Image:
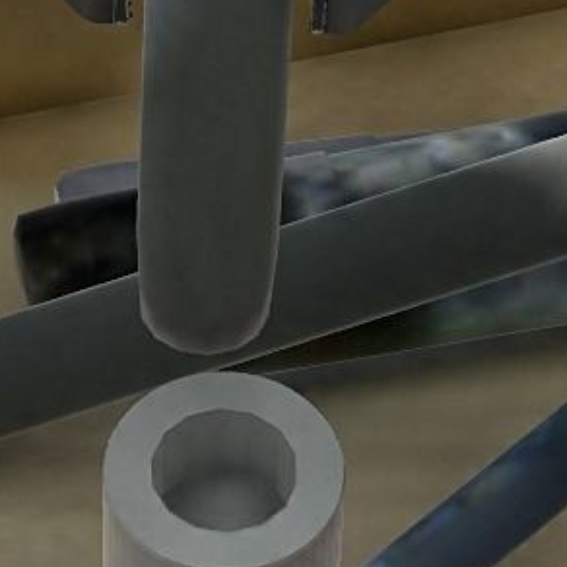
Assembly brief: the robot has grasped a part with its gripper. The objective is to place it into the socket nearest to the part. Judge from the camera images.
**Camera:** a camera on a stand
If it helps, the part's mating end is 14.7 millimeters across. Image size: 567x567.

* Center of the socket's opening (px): (224, 469)
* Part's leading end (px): (203, 315)
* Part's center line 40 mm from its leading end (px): (216, 47)
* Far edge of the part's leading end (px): (204, 267)
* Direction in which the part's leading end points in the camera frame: [-0.08, 0.64, 0.76]
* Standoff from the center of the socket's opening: 19.6 mm
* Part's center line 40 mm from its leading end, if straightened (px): (209, 82)
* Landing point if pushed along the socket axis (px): (201, 420)
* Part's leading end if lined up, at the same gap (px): (227, 366)
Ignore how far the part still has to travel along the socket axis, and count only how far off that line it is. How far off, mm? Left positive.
2.6 mm
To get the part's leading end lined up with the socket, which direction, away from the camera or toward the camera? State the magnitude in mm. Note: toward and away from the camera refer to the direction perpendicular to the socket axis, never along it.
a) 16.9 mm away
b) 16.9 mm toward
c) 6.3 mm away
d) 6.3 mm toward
d
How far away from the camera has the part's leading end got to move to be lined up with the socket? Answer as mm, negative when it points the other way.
-6.3
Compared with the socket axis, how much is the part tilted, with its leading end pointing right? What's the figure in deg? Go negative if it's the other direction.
-1
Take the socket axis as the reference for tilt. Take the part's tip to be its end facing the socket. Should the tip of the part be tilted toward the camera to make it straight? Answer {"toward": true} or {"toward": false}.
{"toward": false}
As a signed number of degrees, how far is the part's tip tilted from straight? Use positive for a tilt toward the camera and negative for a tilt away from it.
+6°
